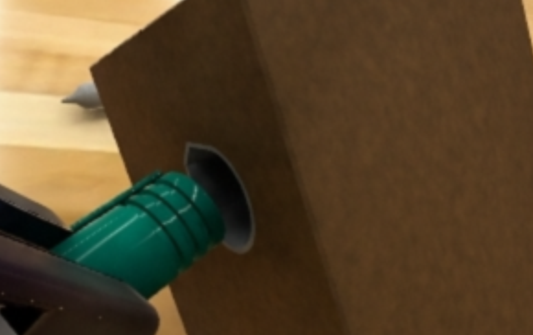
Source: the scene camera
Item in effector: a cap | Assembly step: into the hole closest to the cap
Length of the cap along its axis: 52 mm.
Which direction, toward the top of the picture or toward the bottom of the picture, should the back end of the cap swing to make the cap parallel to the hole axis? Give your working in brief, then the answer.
Leading end at (193, 202)
10 mm back along its center line: (133, 247)
If it were straight, that would be at (122, 229)
The difference has a component of 20.3 px toward the bottom of the picture
At about 7.76 px/mm, that's 20.3 / 7.76 = 2.6 mm
Its back end leans asin(2.6 / 10) = 15° that way, so its leading end points toward the top of the picture
So: up
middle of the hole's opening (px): (217, 194)
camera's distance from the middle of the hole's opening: 8.5 cm
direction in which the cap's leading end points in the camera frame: [0.58, -0.55, 0.61]
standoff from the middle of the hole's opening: 3.8 mm
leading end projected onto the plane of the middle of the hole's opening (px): (217, 193)
